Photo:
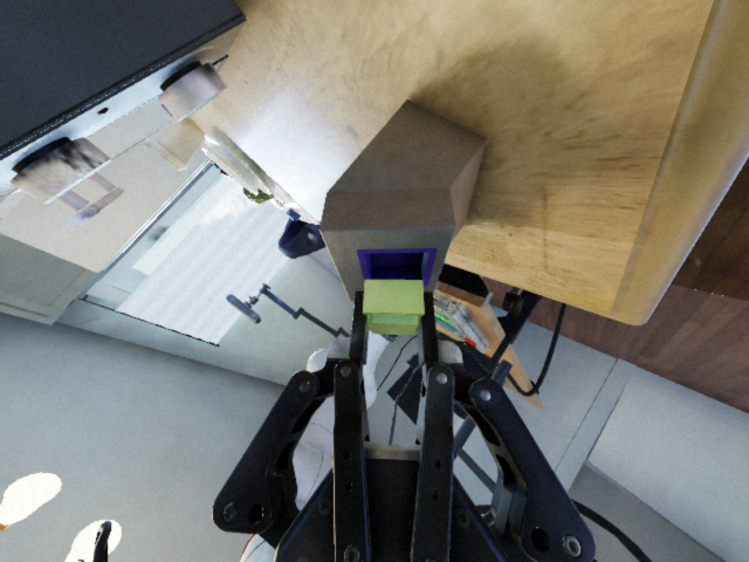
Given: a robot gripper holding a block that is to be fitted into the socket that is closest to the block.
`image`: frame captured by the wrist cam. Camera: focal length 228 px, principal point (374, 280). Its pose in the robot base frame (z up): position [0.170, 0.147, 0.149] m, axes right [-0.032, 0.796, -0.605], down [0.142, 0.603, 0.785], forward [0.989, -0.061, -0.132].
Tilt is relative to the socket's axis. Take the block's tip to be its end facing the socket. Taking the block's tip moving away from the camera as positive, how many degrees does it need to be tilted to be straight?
4°
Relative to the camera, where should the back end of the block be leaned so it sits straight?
Toward the camera
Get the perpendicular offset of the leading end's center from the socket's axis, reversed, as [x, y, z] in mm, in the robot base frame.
[-2.0, 0.9, -1.5]
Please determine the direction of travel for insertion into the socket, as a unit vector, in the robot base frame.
[0.35, -0.53, -0.78]
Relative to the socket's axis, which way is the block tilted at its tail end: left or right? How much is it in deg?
left, 1 deg
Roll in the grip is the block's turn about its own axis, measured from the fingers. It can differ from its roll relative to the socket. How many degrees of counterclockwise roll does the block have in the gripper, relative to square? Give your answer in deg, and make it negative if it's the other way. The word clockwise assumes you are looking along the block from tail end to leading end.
1
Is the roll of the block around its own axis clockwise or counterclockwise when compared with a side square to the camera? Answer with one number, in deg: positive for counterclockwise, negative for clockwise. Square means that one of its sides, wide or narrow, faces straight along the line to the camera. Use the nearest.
0
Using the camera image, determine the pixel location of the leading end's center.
(393, 290)
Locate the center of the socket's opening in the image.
(396, 269)
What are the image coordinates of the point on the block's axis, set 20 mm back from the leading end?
(393, 322)
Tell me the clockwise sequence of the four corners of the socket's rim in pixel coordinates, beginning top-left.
(364, 253), (429, 252), (422, 283), (370, 283)
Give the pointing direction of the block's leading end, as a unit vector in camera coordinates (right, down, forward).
[0.04, -0.91, 0.42]
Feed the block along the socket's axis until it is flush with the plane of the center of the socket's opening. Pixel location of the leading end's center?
(393, 271)
